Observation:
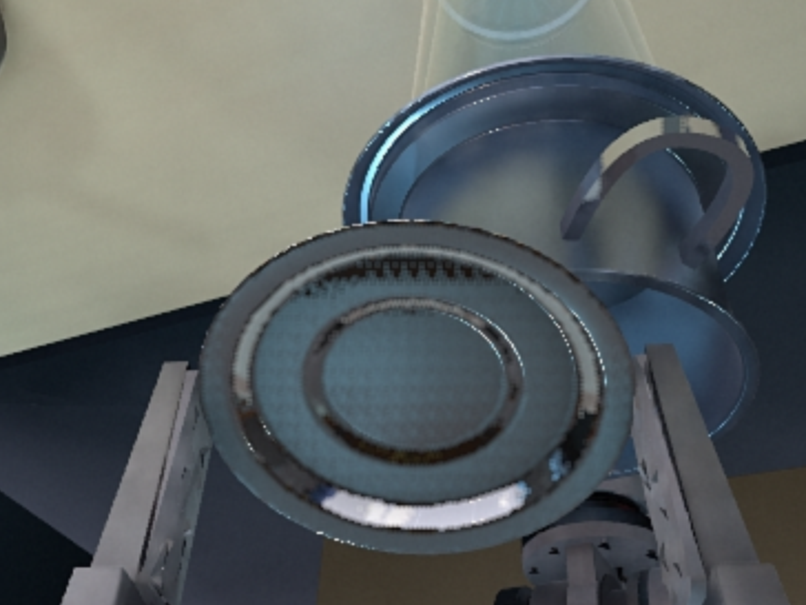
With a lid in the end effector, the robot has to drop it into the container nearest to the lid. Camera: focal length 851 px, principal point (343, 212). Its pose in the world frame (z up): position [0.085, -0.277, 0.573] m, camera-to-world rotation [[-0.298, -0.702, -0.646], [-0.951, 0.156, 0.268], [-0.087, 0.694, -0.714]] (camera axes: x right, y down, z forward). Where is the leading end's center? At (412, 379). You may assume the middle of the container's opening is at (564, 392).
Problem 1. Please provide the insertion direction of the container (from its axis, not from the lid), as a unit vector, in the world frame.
[0.00, 0.00, -1.00]
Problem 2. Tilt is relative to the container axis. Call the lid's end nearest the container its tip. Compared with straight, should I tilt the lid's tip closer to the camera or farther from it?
Closer to the camera.
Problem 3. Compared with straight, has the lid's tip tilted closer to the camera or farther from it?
Farther from the camera.
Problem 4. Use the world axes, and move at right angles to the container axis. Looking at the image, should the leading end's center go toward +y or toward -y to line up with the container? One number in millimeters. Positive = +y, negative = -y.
-25
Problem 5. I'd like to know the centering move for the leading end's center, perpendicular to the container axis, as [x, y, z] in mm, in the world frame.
[-21.9, -24.5, 0.0]
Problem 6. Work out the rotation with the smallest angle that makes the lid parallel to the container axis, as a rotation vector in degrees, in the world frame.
[-4, -14, 0]
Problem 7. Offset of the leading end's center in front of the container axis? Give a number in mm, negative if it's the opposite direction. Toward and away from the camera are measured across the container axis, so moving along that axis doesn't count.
18
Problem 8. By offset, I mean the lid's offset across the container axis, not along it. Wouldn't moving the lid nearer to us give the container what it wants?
No
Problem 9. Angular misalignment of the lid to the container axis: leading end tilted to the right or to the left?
left
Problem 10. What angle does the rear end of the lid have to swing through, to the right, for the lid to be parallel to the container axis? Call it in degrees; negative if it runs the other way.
-2
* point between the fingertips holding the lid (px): (412, 386)
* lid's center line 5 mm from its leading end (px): (412, 398)
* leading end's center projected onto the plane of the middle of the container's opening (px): (413, 338)
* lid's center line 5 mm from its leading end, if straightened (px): (411, 403)
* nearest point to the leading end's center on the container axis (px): (569, 433)
